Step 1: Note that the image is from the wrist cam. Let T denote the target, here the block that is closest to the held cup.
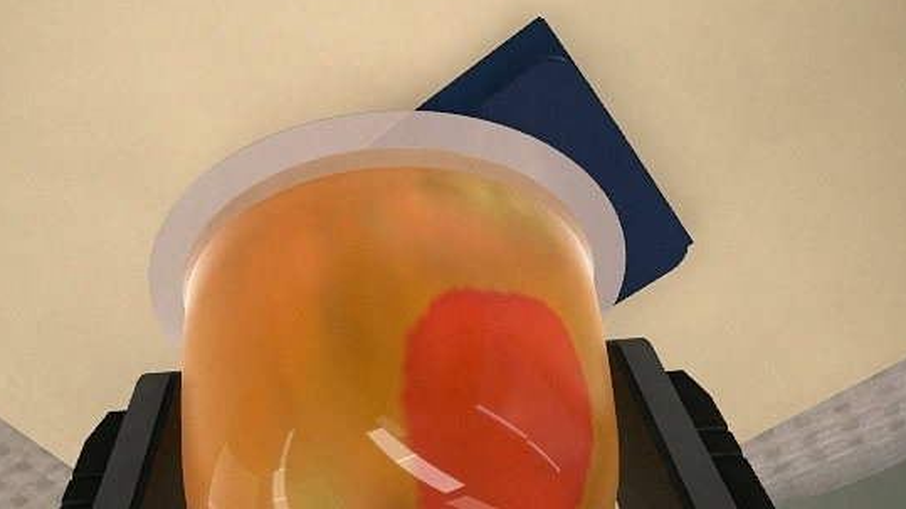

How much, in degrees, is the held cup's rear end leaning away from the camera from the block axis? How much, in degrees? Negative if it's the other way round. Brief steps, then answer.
If it were straight, the held cup would be seen about 35° from end-on
It's seen about 53° from end-on
Its rear end leans 53 - 35 = 18° away from the camera, so its leading end points towards the camera
So: +18
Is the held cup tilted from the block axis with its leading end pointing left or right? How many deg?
3 degrees right
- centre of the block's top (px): (522, 235)
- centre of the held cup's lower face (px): (387, 311)
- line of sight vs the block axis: 31 degrees
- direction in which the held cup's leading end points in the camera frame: [-0.05, -0.68, 0.73]
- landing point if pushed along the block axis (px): (384, 258)
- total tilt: 18 degrees
